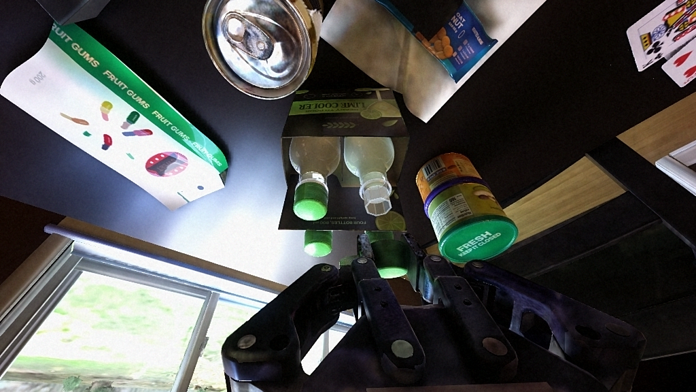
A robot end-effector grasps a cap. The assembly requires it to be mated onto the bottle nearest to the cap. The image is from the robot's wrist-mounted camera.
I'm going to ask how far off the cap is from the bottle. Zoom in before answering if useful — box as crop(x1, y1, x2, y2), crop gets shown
crop(320, 170, 450, 300)
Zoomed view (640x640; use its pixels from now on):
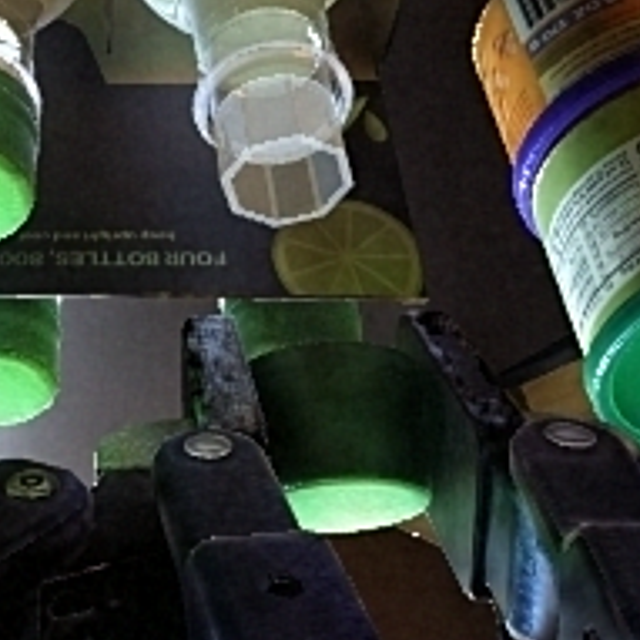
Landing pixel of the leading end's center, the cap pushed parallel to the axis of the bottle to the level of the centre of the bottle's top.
x=288, y=191
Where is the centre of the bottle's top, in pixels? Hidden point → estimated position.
x=287, y=181
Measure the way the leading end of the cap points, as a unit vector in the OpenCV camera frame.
[-0.03, -0.83, 0.55]
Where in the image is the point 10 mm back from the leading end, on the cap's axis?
x=330, y=451
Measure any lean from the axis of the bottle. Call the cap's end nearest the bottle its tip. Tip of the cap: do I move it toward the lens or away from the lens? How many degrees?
Away from the lens, 12°
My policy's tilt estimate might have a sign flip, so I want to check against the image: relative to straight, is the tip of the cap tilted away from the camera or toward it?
The tip is tilted toward the camera.
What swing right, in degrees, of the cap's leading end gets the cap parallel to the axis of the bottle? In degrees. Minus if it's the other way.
-3
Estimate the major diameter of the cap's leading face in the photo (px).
192
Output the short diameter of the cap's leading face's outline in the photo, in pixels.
70
